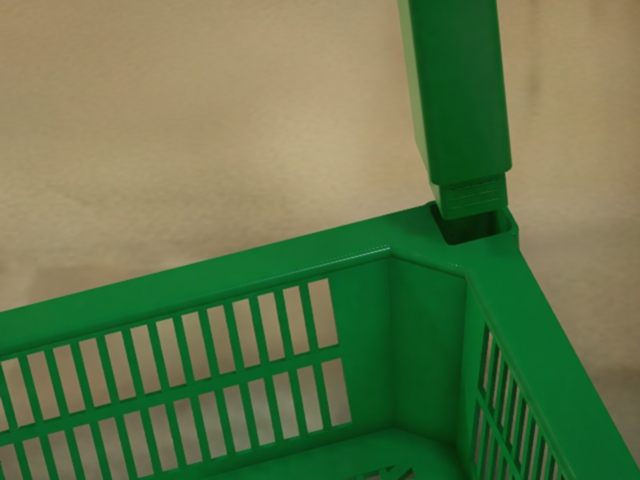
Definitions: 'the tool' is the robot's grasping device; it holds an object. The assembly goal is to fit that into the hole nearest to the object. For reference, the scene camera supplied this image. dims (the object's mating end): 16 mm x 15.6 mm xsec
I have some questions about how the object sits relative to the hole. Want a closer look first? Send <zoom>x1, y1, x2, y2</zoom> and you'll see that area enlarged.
<zoom>280, 0, 640, 360</zoom>
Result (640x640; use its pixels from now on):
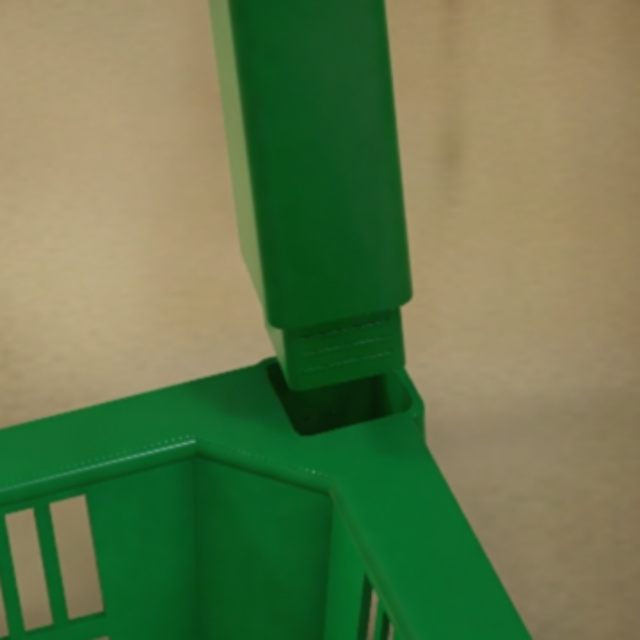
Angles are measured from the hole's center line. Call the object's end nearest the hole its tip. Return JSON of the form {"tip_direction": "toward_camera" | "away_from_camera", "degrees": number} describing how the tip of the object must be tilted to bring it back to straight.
{"tip_direction": "away_from_camera", "degrees": 3}
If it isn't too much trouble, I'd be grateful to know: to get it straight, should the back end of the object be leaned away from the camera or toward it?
Toward
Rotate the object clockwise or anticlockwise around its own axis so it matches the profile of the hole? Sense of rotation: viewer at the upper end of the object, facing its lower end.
Anticlockwise
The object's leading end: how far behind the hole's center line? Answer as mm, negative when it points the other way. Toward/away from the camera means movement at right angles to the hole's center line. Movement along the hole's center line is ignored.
-2.9
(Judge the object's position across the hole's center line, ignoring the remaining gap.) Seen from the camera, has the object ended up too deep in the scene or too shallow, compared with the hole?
Too shallow
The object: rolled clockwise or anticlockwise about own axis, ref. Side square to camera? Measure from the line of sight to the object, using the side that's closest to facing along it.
Anticlockwise
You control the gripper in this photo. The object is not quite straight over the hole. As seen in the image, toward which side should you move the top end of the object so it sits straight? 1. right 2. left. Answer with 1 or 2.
1
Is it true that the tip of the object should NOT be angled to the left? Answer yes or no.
no
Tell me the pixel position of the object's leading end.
[336, 348]
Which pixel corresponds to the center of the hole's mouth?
[338, 386]
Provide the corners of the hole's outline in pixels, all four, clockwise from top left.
[261, 365], [376, 336], [416, 408], [298, 438]
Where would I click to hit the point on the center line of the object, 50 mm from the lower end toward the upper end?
[299, 17]
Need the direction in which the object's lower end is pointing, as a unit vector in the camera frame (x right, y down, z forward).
[0.13, 0.80, 0.59]
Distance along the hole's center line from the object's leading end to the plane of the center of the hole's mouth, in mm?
8.8 mm
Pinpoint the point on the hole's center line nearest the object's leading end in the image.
[334, 334]
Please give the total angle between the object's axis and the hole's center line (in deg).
4°
